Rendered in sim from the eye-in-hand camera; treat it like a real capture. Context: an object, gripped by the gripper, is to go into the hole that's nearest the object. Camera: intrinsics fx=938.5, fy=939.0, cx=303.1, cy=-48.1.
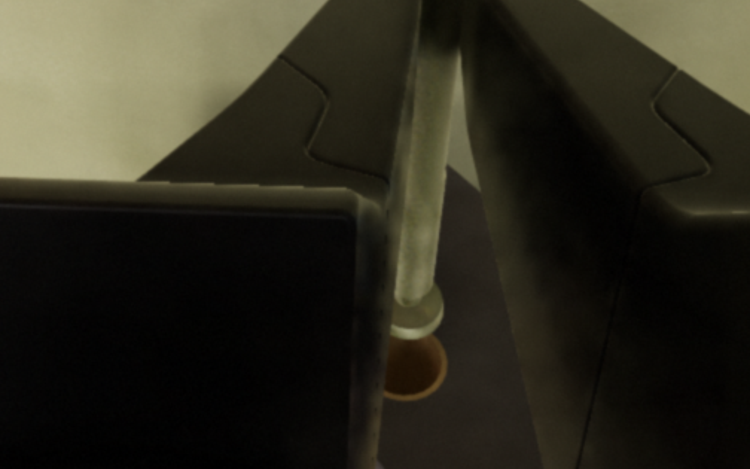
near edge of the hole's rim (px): (398, 395)
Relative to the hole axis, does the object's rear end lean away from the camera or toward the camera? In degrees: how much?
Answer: 4.7° toward
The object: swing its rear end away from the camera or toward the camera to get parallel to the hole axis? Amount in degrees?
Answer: 4.7° away
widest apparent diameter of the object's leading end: 70 px
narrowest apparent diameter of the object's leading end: 60 px
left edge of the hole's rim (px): (361, 353)
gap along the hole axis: 12.5 mm
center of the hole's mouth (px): (401, 359)
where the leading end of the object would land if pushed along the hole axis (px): (401, 367)
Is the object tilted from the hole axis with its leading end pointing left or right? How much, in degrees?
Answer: 0.5° left
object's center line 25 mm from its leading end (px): (417, 202)
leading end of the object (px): (406, 314)
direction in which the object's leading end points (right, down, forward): [0.00, 0.82, 0.57]
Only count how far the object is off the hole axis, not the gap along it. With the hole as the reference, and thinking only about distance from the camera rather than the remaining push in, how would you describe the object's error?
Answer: Closer to the camera than the target
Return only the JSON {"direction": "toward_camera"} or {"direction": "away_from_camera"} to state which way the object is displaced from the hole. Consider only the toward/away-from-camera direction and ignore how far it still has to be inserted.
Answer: {"direction": "toward_camera"}
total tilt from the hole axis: 4.8°
